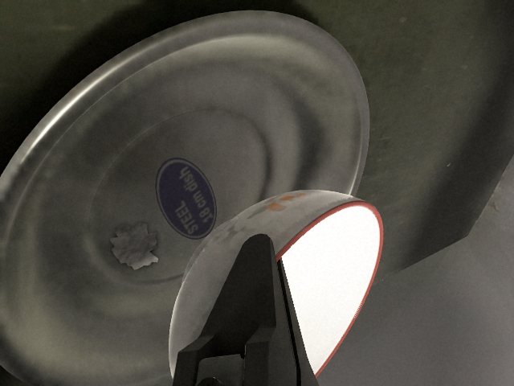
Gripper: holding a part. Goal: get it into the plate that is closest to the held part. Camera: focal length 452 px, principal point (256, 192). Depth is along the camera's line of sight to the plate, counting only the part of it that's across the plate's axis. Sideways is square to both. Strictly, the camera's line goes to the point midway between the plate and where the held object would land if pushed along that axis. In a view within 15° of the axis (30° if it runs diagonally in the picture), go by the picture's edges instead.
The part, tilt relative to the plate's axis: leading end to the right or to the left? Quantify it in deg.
8.7° left

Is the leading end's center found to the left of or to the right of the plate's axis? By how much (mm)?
6.1 mm left
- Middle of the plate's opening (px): (221, 236)
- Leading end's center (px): (224, 264)
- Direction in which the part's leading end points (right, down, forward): [-0.71, -0.42, 0.56]
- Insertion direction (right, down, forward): [-0.60, -0.52, 0.60]
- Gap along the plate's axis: 9.6 mm
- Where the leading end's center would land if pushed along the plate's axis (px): (210, 249)
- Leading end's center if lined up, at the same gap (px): (235, 251)
